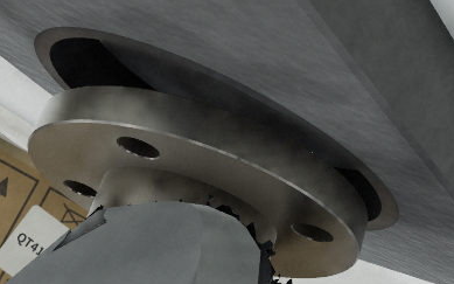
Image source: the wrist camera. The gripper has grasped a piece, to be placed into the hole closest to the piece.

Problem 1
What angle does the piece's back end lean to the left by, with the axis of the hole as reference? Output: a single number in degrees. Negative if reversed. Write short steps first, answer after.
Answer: Leading end at [201, 175]
10 mm back along its center line: [181, 230]
If it were straight, that would be at [174, 229]
The difference has a component of 6.8 px to the right
At about 6.12 px/mm, that's 6.8 / 6.12 = 1.1 mm
Its back end leans asin(1.1 / 10) = 6° that way, so its leading end points to the left
=> -6
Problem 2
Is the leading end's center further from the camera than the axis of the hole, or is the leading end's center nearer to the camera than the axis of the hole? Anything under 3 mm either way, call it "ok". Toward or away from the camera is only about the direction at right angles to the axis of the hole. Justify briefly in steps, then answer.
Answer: Leading end at [201, 175], hole at [210, 138]
Gap along the axis ≈ 6.8 mm
Pushed straight in, it lands at [218, 140]
Its miss has a component of 1.8 px nearer to the camera
Scale that way ≈ 1.46 px/mm
Offset = 1.8 / 1.46 = 1.2 mm
=> ok
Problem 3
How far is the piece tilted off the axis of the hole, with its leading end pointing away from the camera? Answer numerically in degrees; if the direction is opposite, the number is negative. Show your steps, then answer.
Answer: If it were straight, the piece would be seen about 78° from end-on
It's seen about 70° from end-on
Its back end leans 78 - 70 = 8° nearer to the camera, so its leading end points further from the camera
=> +8
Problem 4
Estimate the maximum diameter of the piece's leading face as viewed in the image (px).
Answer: 343 px
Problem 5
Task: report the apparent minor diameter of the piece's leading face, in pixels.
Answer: 121 px
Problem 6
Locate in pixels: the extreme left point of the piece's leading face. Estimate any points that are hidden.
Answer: [41, 115]
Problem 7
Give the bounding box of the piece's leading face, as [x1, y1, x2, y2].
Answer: [42, 85, 368, 246]
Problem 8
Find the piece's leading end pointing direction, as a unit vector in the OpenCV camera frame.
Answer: [0.31, -0.85, 0.44]
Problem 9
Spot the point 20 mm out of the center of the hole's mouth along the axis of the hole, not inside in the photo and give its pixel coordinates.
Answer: [158, 244]
